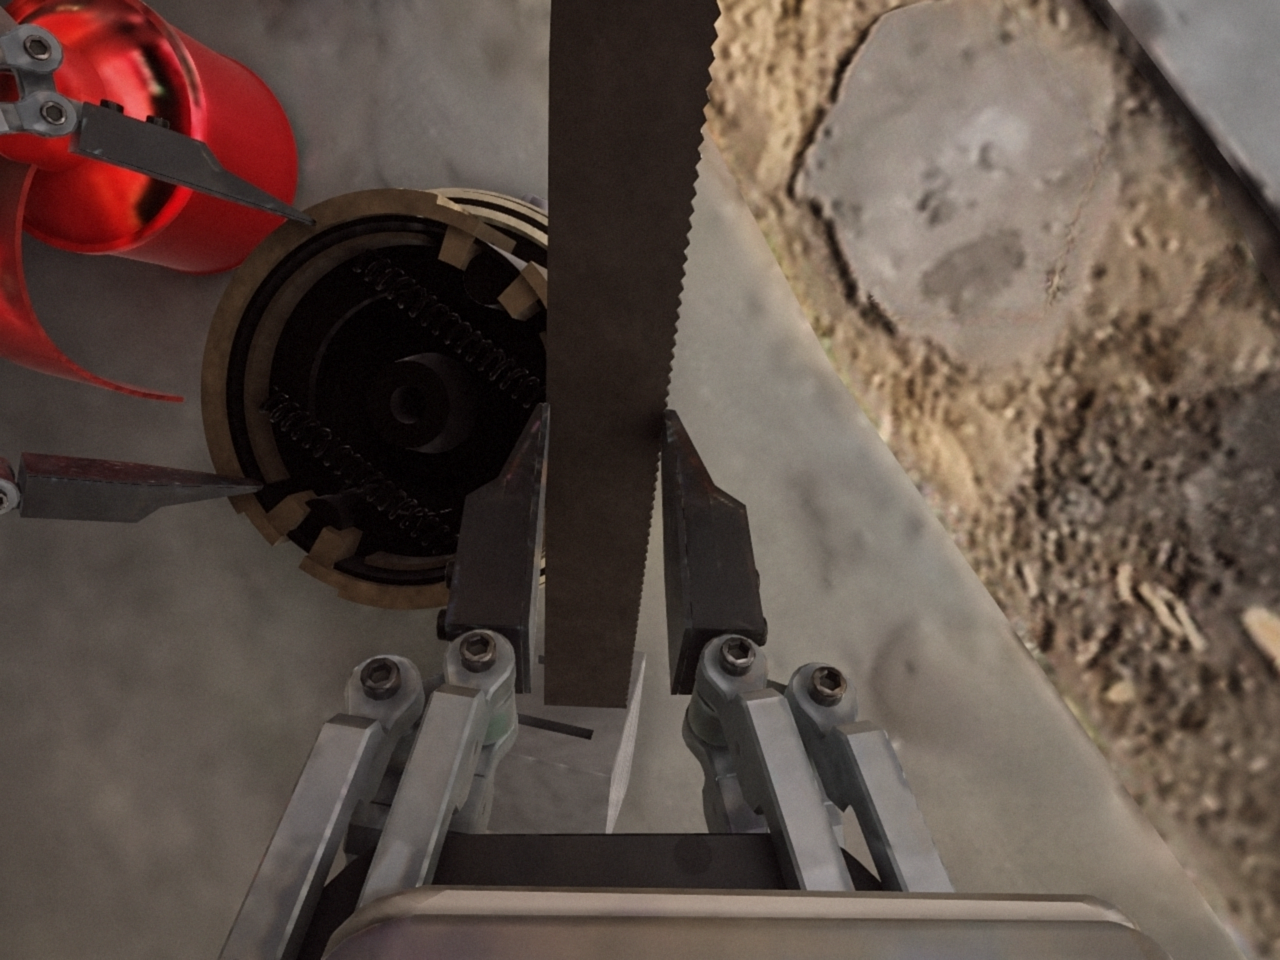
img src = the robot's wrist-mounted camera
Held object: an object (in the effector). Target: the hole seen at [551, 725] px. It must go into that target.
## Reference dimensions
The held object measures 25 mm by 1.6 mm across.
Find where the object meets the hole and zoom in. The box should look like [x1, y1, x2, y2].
[380, 400, 810, 830]
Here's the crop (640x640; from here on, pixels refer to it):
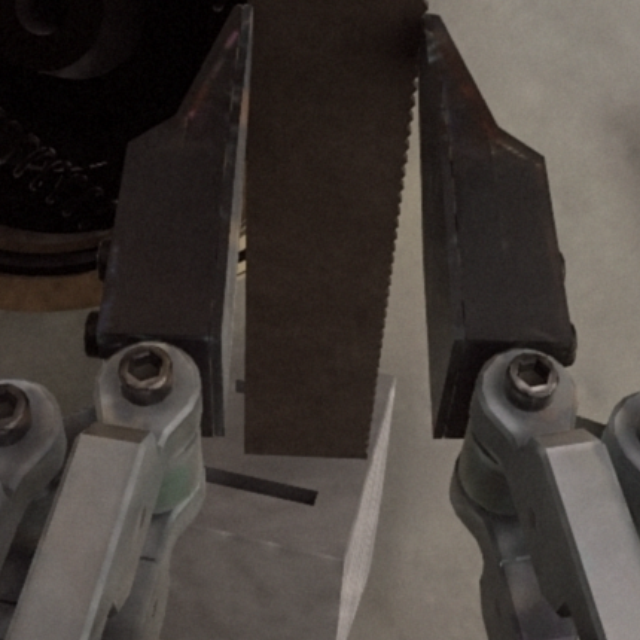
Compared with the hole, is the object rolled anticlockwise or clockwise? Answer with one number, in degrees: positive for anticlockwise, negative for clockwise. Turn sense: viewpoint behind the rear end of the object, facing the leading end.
12.6
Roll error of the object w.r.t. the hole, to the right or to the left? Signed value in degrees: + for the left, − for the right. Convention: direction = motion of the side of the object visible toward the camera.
-12.6
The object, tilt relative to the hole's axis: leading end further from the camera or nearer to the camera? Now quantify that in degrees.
Further, 10.4°
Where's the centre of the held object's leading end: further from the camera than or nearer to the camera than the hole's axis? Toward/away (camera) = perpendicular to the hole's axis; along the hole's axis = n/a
Nearer
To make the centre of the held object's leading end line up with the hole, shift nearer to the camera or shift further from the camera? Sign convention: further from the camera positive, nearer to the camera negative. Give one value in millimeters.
9.3
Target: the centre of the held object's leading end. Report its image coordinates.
(305, 453)
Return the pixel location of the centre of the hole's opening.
(255, 485)
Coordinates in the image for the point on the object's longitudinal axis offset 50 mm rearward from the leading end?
(317, 299)
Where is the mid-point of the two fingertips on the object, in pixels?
(336, 18)
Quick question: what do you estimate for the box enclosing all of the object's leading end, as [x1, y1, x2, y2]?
[244, 447, 367, 459]
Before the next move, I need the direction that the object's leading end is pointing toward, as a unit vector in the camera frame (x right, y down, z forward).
[-0.09, 0.73, 0.68]
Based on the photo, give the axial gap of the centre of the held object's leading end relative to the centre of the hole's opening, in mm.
20.9 mm
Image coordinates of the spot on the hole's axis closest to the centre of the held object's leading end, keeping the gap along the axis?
(257, 417)
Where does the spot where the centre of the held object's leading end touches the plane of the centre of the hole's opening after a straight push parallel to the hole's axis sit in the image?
(301, 521)
